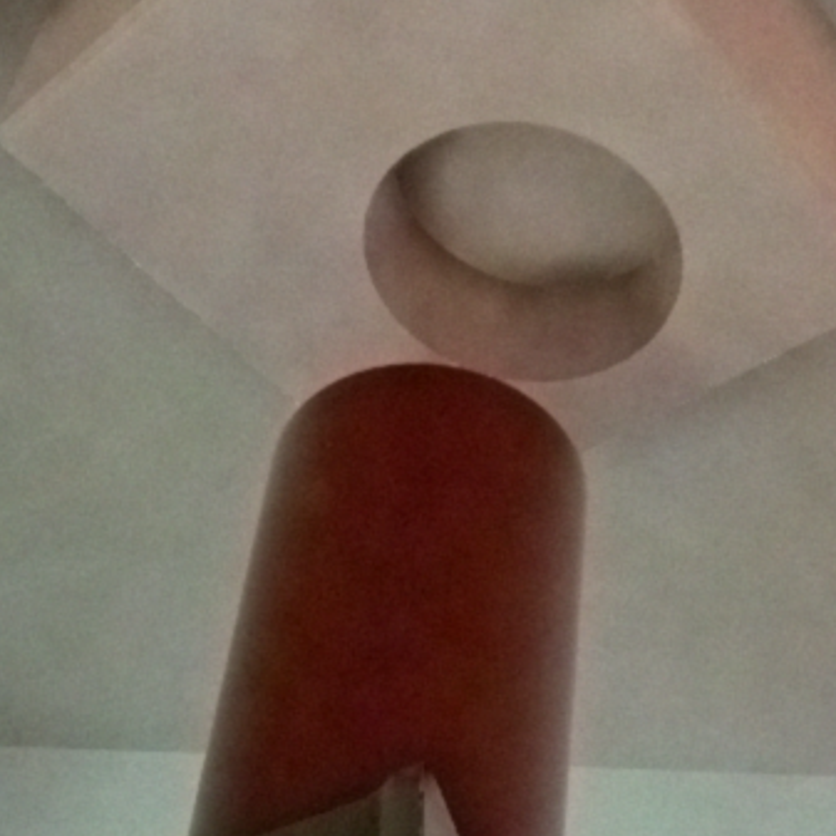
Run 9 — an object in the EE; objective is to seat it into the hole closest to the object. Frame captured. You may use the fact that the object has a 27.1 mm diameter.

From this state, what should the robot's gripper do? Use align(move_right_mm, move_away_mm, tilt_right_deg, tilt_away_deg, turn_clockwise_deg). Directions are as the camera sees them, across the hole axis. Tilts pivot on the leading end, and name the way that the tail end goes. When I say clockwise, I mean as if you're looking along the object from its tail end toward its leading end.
align(3.3, -6.7, -4, 6, 0)
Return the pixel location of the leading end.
[429, 486]
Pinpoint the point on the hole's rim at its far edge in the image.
[492, 376]
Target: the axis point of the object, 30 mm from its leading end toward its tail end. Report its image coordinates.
[389, 758]
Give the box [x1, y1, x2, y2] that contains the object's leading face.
[272, 358, 588, 599]
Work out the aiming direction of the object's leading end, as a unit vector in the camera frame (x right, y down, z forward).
[0.11, -0.80, 0.59]
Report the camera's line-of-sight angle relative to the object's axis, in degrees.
43°
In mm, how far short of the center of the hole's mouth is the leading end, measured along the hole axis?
22 mm
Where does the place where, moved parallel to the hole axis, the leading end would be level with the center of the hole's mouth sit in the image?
[472, 309]
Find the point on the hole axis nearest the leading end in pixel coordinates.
[480, 442]
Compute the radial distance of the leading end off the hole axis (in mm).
7 mm
